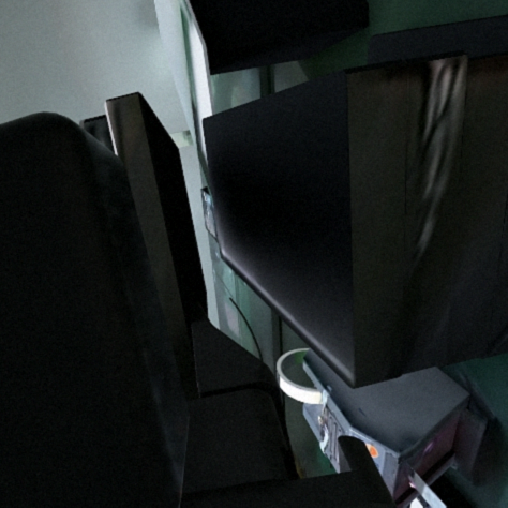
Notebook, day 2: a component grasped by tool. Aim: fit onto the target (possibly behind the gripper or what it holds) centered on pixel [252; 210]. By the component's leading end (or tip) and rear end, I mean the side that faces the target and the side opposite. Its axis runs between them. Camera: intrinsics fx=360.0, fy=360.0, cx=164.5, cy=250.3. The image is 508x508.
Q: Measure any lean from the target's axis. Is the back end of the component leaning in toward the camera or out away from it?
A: away
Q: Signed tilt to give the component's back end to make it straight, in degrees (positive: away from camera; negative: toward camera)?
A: -12°
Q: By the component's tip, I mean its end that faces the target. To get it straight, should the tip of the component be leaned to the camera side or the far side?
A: Lean it 12° to the far side.
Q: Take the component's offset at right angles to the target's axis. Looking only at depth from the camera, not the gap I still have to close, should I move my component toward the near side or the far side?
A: Toward the far side.
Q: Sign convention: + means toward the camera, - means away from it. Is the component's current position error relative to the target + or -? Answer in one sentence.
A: The error is +.
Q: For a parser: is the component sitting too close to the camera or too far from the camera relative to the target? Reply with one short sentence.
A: It is too close to the camera.
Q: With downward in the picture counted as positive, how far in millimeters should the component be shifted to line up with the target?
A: -14.0 mm
